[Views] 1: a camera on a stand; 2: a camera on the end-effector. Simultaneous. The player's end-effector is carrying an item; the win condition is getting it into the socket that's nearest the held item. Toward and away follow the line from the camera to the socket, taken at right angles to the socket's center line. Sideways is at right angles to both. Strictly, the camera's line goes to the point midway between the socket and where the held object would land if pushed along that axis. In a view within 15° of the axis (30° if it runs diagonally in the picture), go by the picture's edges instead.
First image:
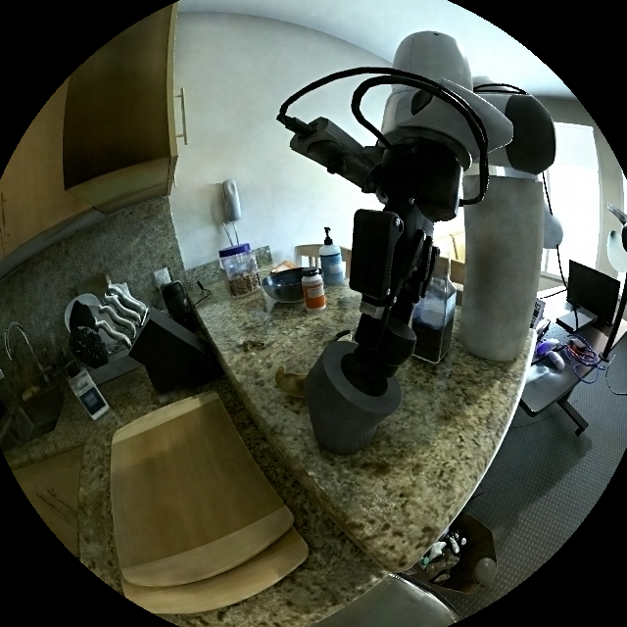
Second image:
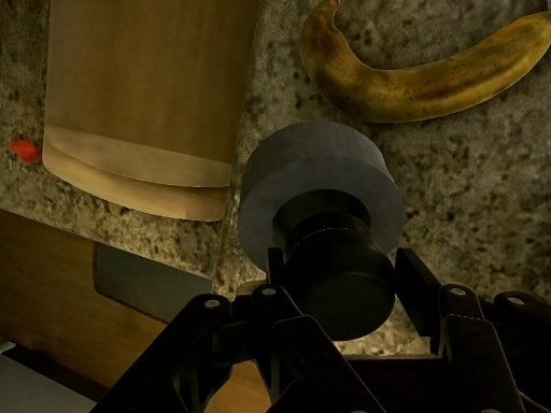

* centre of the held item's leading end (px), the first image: (375, 361)
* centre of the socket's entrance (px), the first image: (365, 373)
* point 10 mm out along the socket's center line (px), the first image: (370, 367)
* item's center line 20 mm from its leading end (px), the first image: (385, 345)
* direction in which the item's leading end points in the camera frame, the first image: [-0.36, 0.83, 0.41]
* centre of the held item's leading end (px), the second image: (329, 249)
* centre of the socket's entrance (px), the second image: (320, 230)
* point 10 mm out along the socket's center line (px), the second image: (322, 242)
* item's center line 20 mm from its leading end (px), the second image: (335, 274)
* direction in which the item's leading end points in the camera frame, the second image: [-0.02, -0.50, 0.86]
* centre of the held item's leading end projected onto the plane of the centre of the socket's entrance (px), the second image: (324, 228)
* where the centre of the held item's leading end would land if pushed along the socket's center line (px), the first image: (365, 372)

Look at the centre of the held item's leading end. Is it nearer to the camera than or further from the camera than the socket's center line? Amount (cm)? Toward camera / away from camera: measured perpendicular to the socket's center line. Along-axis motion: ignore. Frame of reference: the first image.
0.3 cm further

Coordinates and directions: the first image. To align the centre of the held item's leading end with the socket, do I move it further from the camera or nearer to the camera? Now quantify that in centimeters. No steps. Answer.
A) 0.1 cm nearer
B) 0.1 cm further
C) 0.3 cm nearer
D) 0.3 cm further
C

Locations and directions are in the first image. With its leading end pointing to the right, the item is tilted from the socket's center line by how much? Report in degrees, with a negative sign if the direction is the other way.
6

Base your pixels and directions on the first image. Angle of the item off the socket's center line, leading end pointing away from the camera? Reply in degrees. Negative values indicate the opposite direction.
-1

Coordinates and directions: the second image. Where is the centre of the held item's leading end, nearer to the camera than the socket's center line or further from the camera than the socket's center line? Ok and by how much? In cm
0.0 cm
